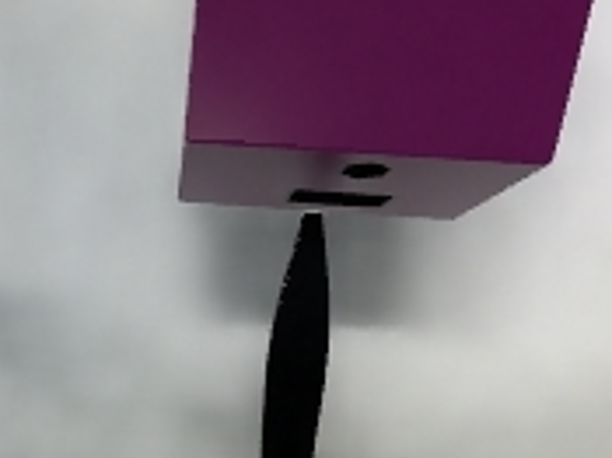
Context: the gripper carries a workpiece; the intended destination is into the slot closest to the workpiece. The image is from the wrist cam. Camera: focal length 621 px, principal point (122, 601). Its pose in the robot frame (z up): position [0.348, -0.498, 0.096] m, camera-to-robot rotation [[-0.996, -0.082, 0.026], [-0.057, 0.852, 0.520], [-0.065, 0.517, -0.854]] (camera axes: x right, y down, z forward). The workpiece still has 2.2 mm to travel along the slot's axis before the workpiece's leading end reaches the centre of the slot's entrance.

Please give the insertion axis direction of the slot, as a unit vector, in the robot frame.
[0.00, -0.98, -0.22]
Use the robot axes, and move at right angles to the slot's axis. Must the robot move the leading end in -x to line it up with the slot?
yes
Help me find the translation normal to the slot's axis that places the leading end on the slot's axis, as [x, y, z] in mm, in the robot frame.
[-4.1, -0.6, 2.6]
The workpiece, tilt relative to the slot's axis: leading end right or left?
left
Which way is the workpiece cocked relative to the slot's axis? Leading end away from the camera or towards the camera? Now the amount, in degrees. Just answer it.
towards, 2°
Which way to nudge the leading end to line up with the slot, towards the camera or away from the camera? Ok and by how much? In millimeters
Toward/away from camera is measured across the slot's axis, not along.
Hard to tell from this view: probably between 7 mm towards and 4 mm away. A closer look or another angle would help.
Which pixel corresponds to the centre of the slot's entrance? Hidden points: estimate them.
(338, 199)
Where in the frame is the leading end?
(312, 214)
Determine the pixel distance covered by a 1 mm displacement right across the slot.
5.2
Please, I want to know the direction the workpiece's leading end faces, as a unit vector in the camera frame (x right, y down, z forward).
[0.01, -0.94, -0.34]
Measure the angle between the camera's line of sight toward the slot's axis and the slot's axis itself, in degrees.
75°
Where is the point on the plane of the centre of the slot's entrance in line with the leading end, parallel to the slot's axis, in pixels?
(314, 201)
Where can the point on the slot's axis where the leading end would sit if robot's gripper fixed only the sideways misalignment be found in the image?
(336, 211)
